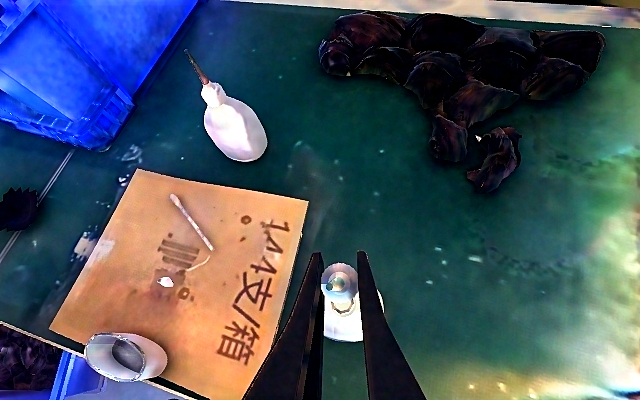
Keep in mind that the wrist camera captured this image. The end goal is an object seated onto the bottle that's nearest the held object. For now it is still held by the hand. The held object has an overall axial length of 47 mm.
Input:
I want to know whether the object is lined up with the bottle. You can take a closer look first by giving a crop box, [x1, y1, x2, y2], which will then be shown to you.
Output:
[260, 220, 380, 340]
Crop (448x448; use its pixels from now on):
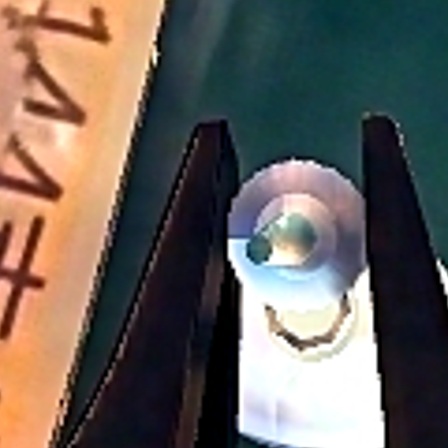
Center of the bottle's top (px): (306, 304)
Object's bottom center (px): (304, 232)
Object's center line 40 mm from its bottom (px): (267, 245)
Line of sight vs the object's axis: 5°
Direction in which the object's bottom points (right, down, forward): [0.14, 0.22, 0.96]
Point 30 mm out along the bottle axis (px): (287, 275)
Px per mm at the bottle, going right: 7.1
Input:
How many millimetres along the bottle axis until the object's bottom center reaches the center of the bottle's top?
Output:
Unclear from nearly end-on: about 19 to 37 mm. A look from the side would settle it.
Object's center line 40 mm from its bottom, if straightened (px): (269, 155)
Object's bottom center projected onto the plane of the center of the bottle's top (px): (321, 271)
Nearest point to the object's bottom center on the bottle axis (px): (285, 272)
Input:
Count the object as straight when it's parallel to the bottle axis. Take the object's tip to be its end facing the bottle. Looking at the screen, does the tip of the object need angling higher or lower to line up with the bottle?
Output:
Lower
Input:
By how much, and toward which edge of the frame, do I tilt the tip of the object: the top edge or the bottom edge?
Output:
11° toward the bottom edge
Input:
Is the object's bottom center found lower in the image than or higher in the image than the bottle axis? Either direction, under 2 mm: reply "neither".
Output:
Higher
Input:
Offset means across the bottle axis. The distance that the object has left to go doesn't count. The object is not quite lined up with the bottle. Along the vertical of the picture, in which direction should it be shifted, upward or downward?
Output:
Downward
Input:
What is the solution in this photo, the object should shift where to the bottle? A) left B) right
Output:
A
